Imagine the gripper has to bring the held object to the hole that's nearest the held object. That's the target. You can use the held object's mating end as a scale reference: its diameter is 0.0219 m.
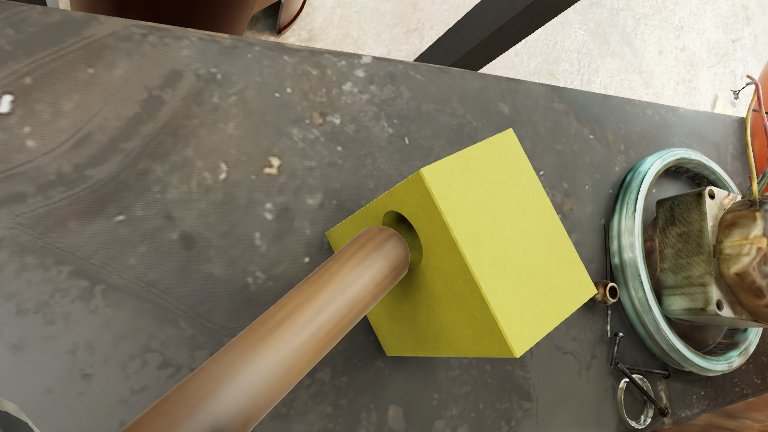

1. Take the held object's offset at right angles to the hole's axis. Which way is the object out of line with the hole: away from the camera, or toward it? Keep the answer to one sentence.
It is out of line away from the camera.
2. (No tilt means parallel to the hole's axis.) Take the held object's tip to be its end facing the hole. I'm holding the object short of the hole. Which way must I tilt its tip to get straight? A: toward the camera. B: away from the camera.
A
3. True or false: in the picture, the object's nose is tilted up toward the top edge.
True
